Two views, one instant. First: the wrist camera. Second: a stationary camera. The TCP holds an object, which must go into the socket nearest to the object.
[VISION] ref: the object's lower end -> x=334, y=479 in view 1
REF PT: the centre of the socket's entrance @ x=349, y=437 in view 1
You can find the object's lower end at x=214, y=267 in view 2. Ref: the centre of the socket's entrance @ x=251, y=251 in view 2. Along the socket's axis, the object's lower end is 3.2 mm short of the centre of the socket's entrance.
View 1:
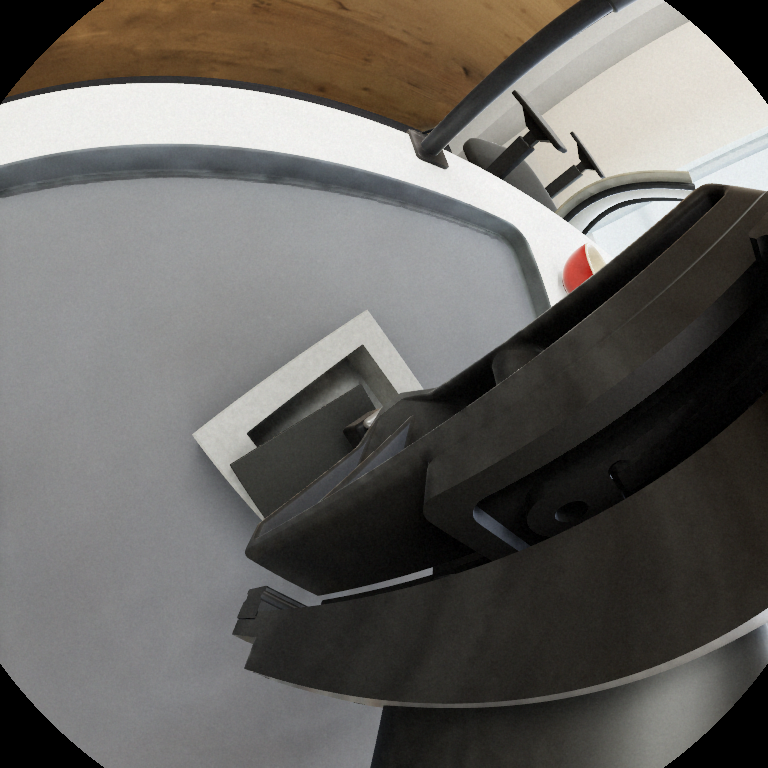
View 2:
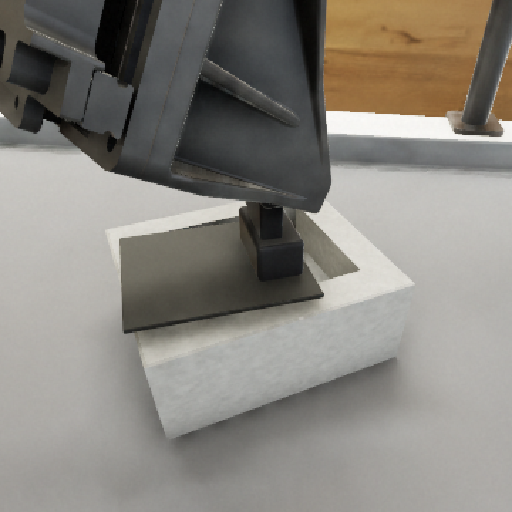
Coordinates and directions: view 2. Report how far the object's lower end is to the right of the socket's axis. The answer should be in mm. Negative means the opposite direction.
-15.7
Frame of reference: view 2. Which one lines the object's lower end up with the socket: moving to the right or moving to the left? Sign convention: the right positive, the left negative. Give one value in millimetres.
15.7
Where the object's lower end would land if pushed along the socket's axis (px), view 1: x=332, y=478
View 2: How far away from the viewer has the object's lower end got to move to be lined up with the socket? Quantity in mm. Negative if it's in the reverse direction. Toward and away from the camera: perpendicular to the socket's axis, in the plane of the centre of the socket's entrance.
14.0
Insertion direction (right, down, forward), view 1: [-0.51, 0.20, 0.84]
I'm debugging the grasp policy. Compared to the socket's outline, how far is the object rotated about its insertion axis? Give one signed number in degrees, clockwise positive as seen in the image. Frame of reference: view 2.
8°
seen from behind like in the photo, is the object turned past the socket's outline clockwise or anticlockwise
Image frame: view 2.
clockwise
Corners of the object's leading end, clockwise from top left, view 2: x=120, y=241, x=278, y=219, x=324, y=298, x=123, y=334
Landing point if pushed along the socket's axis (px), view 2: x=215, y=273
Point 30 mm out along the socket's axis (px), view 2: x=247, y=186
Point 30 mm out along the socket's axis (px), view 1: x=381, y=432
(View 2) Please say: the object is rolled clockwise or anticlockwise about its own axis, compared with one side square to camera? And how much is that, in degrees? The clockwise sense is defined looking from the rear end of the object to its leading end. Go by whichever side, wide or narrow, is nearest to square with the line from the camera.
Anticlockwise, 7°
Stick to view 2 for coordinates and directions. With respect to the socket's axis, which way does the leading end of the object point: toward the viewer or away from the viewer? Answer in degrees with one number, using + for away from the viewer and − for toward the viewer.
-1
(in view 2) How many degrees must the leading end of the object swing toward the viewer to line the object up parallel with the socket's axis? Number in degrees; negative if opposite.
-1
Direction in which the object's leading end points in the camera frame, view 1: [-0.51, 0.23, 0.83]
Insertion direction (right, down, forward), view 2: [-0.01, 0.74, 0.68]
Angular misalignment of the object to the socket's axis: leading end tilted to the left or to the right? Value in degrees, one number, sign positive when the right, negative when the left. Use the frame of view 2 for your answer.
-1
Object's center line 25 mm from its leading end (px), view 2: x=208, y=210
